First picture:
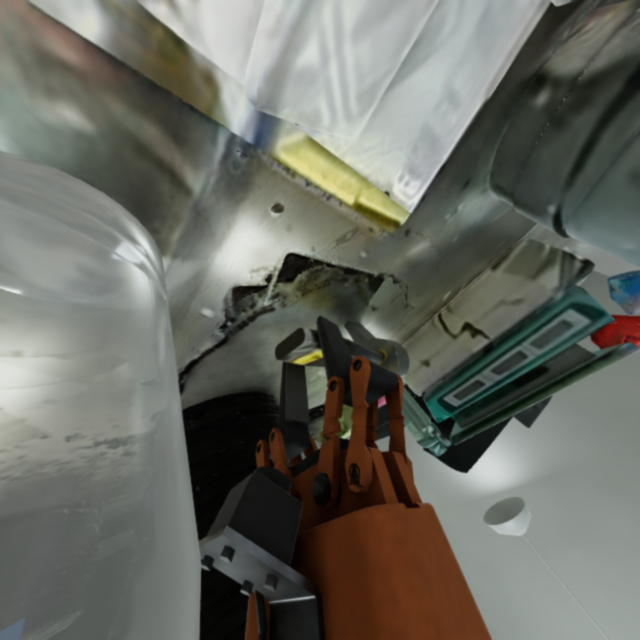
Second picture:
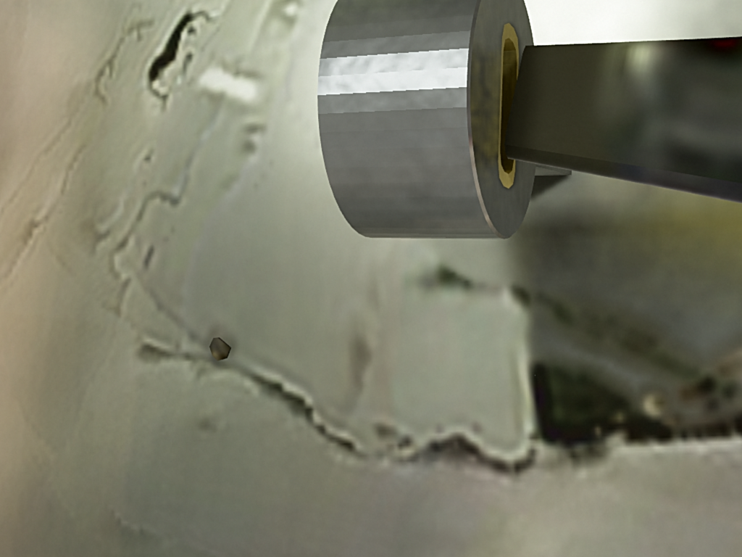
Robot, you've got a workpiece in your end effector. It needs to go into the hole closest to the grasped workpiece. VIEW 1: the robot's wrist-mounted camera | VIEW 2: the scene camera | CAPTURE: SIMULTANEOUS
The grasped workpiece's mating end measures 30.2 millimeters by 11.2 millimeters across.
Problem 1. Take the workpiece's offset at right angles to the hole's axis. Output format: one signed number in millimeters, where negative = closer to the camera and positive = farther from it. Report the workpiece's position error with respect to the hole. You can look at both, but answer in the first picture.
0.7

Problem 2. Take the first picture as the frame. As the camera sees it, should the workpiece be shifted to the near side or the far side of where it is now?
the near side

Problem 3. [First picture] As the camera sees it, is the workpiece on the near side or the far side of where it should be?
the far side

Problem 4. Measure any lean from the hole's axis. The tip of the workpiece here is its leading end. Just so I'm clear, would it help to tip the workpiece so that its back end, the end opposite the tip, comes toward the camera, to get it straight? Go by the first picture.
No

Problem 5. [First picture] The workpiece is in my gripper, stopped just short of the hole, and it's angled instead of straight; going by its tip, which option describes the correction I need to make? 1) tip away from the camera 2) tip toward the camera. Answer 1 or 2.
2

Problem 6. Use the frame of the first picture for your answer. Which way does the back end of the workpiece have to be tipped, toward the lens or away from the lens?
Away from the lens

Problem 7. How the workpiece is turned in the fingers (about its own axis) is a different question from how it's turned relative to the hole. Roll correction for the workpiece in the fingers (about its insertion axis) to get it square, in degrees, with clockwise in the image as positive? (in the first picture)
-11°

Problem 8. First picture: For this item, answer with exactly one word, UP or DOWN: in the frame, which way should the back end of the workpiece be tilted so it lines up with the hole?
DOWN

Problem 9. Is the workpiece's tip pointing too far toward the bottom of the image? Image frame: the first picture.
Yes

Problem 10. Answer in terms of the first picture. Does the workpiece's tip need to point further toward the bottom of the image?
No

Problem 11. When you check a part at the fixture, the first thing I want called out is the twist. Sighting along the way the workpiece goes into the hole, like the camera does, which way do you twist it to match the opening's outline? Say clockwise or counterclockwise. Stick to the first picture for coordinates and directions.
counterclockwise

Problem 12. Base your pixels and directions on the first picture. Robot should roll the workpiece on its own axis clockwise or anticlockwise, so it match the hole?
anticlockwise
